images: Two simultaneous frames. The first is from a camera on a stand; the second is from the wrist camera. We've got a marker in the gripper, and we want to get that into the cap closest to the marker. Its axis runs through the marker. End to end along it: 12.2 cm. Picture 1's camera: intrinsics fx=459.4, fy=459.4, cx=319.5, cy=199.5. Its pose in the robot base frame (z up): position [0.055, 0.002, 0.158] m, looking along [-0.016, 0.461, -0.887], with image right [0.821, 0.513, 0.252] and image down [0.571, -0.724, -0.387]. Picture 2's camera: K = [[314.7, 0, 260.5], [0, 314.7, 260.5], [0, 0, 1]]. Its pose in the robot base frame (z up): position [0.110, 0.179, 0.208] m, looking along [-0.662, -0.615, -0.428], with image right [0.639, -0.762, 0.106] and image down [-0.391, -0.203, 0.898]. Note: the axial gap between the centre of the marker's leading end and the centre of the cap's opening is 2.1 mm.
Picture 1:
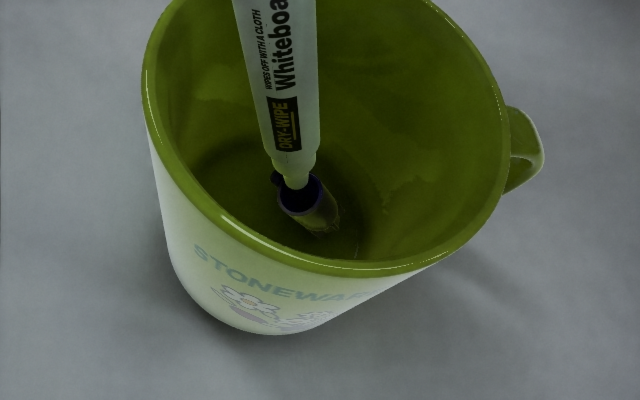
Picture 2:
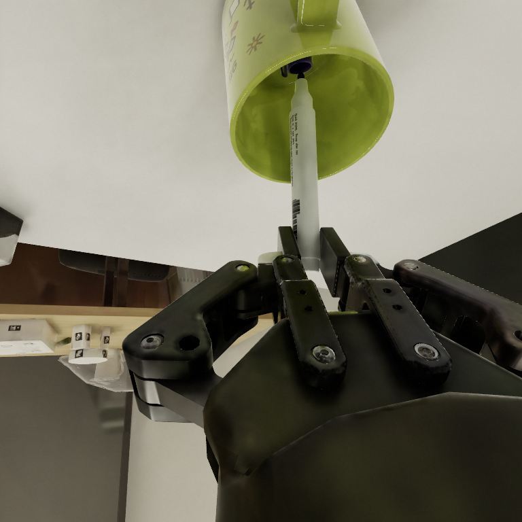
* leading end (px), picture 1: (298, 190)
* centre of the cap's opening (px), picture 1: (299, 192)
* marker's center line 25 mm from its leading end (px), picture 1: (292, 147)
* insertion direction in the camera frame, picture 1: [0.26, 0.28, 0.92]
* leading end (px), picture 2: (300, 71)
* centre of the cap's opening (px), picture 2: (300, 68)
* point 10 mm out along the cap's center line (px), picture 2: (302, 85)
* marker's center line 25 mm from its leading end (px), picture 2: (302, 108)
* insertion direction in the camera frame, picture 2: [-0.13, -0.99, -0.09]
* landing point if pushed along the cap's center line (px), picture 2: (300, 68)
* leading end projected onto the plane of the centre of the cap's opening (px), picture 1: (300, 192)

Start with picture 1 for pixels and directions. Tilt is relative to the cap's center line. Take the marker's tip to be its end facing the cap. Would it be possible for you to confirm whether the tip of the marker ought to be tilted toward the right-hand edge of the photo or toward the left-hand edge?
It ought to be tilted toward the right-hand edge.

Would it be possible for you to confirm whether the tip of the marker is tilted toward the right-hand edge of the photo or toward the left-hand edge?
It is tilted toward the left-hand edge.

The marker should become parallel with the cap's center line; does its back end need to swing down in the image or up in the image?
down

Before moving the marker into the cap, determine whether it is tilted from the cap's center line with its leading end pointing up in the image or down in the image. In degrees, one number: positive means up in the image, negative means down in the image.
-10.2

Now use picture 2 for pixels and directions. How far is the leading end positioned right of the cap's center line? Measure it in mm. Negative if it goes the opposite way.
0.1
